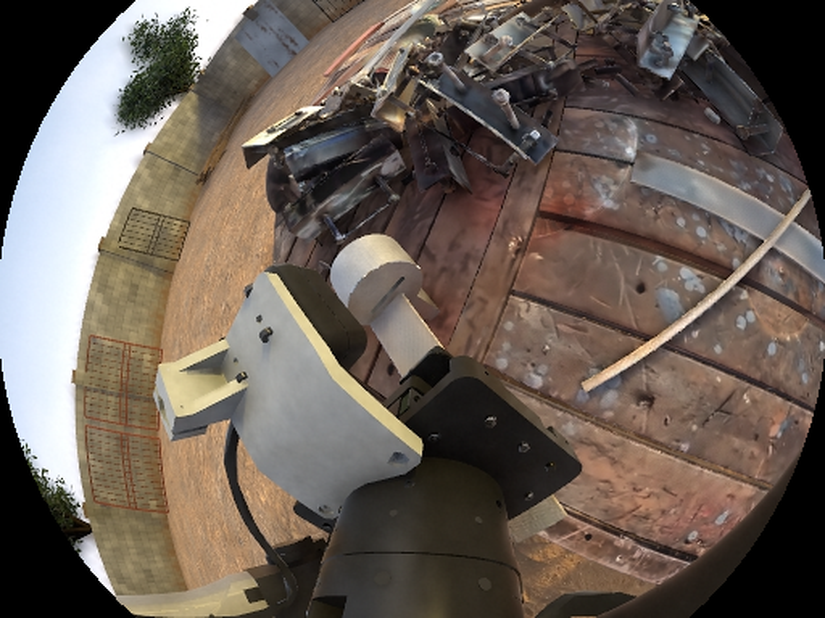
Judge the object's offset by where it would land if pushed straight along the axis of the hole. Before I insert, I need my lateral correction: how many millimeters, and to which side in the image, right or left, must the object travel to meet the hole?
6.4 mm, right

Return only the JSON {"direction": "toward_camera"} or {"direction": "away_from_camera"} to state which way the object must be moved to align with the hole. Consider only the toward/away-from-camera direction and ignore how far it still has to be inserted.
{"direction": "toward_camera"}

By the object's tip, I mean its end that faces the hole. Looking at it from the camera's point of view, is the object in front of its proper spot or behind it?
behind

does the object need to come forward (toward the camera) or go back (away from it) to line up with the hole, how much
forward, 10.3 mm
